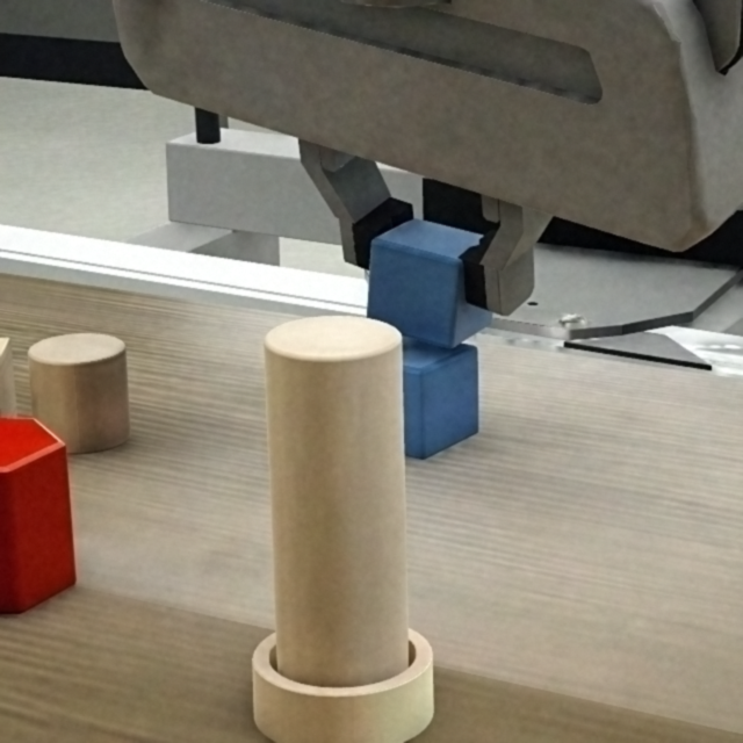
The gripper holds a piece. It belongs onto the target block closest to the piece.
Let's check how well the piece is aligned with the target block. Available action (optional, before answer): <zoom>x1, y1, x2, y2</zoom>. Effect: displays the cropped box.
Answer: <zoom>230, 170, 550, 490</zoom>
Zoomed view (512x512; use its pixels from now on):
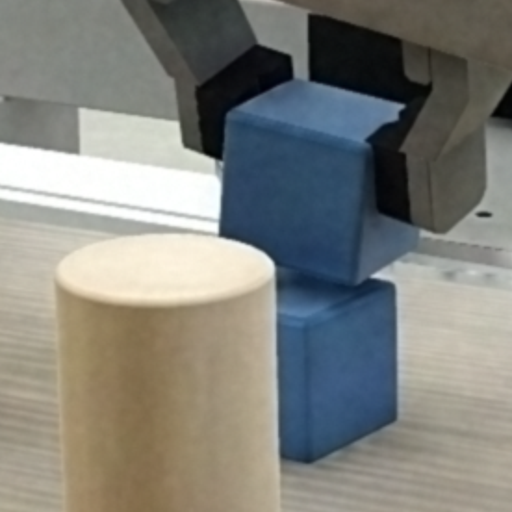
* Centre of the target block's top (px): [290, 287]
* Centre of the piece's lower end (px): [318, 249]
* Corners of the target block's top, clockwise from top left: [180, 294], [275, 254], [398, 279], [306, 321]
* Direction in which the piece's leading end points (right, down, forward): [-0.09, 0.92, 0.37]
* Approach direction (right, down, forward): [0.02, 0.95, 0.32]
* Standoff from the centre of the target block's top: 4.7 mm
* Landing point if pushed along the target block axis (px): [318, 274]
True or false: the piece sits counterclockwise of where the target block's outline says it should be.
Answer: True.
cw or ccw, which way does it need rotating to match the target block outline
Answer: cw
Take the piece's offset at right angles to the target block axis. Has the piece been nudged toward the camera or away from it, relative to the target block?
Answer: Away from it
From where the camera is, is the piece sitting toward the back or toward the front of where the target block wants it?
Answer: back
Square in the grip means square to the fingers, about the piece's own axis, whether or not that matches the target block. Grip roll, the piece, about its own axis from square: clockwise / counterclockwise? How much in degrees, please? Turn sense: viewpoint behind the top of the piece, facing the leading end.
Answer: Counterclockwise, 9 degrees
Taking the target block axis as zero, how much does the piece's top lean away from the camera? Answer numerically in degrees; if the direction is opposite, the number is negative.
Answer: -3
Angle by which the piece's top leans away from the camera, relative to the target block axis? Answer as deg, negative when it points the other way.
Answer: -3
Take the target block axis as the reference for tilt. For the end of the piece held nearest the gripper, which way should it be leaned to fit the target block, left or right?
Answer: left
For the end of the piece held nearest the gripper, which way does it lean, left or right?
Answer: right
